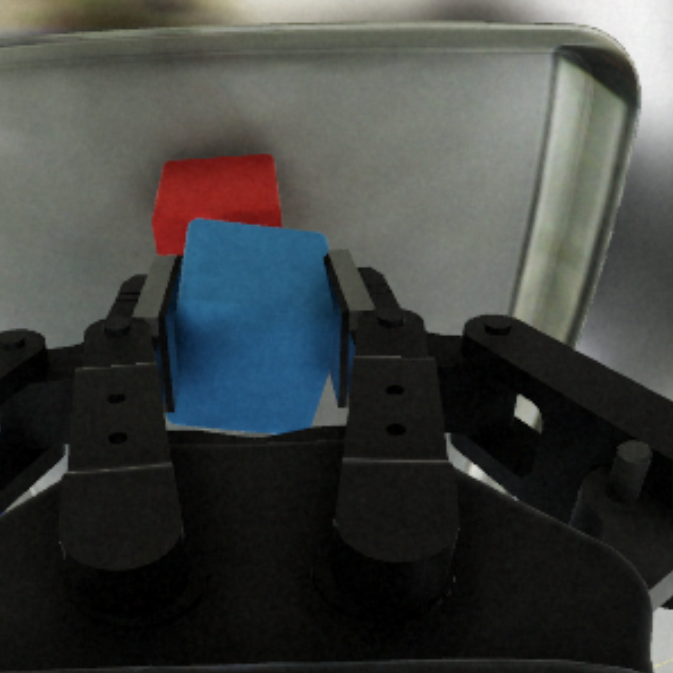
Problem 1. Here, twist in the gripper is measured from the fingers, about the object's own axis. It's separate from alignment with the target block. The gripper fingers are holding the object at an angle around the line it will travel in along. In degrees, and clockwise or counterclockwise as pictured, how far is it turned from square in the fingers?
10 degrees, clockwise
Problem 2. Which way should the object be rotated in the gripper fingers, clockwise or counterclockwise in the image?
Counterclockwise
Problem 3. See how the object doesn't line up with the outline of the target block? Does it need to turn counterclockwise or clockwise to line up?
counterclockwise
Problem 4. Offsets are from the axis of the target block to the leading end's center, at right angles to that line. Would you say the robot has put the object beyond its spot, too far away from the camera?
No
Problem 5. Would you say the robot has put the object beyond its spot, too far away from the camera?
No
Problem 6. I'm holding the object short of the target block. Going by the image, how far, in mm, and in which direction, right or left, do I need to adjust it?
7 mm, left
